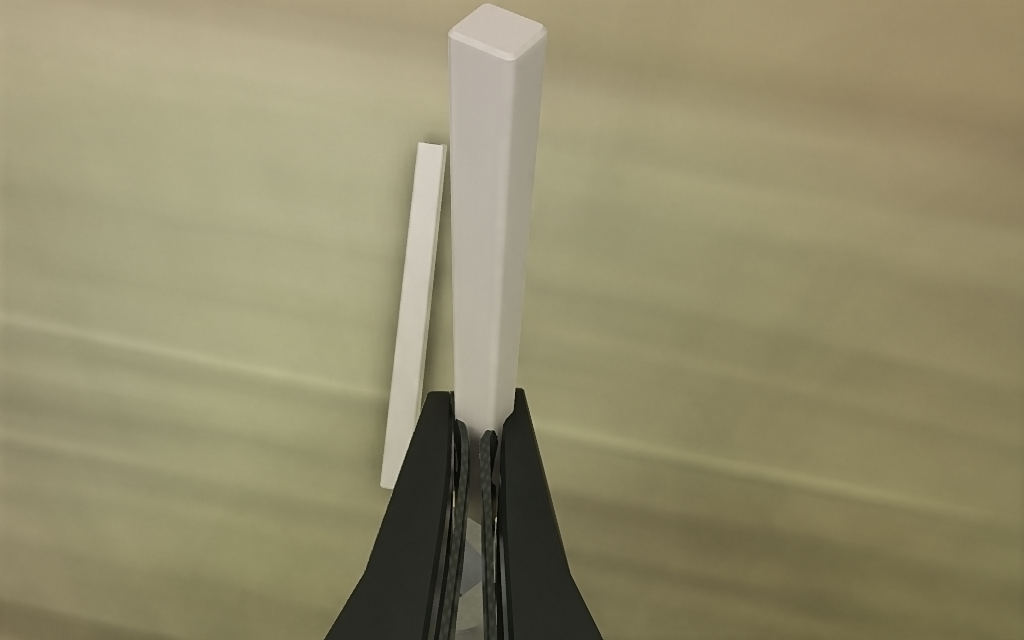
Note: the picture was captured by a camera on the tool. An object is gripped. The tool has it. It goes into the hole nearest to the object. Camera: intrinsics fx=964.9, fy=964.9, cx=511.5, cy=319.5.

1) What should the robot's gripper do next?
Tilt the object's rear end 3 degrees farther from the camera, pivoting on its leading end. Twist it 16 degrees clockwise, as seen from its rear end. Move the object 4.9 mm left and 6.2 mm farther from the camera. Then guide it straight in.
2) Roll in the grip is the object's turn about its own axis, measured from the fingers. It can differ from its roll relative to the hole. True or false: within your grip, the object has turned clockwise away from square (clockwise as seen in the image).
True
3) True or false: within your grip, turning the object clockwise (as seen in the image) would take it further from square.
True
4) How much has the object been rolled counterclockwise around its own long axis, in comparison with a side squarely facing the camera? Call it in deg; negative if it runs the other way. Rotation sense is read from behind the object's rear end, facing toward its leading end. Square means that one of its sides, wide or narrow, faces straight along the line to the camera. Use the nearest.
-32
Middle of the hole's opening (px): (450, 565)
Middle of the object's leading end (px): (480, 507)
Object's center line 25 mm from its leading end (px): (484, 415)
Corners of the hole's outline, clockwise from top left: (405, 561), (453, 526), (495, 570), (446, 607)
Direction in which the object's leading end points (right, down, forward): [-0.04, 0.66, 0.75]
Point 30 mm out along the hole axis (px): (451, 469)
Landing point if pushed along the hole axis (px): (476, 597)
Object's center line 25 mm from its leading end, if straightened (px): (485, 407)
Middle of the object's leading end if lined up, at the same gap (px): (451, 474)
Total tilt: 3 degrees
